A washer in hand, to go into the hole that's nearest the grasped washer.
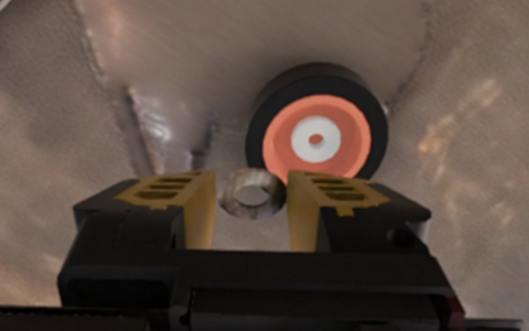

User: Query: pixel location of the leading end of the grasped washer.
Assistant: (252, 193)

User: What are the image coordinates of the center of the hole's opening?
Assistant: (316, 147)

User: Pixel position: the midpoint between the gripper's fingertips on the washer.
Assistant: (252, 187)

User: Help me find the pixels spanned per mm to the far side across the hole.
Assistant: 1.8

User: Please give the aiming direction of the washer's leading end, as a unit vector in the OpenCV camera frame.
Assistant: [0.03, -0.65, 0.76]

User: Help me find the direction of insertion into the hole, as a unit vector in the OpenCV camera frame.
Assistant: [0.03, -0.47, 0.88]

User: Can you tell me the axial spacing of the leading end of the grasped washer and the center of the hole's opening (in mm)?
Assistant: 50.5

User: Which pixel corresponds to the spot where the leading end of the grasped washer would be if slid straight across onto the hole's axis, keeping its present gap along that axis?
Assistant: (332, 212)

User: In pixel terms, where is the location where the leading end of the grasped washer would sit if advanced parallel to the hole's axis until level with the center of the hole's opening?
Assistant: (253, 131)

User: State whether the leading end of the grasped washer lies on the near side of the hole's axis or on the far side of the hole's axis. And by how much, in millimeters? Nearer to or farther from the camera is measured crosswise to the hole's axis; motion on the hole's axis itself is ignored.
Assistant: 12.5 mm to the near side

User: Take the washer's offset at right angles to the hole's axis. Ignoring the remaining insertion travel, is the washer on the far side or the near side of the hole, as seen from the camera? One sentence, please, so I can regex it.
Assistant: It is on the near side.

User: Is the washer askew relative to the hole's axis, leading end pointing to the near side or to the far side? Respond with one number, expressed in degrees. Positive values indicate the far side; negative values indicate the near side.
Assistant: -12

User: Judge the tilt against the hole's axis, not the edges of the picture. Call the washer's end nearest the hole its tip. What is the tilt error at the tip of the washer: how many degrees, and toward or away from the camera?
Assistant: 12° toward the camera
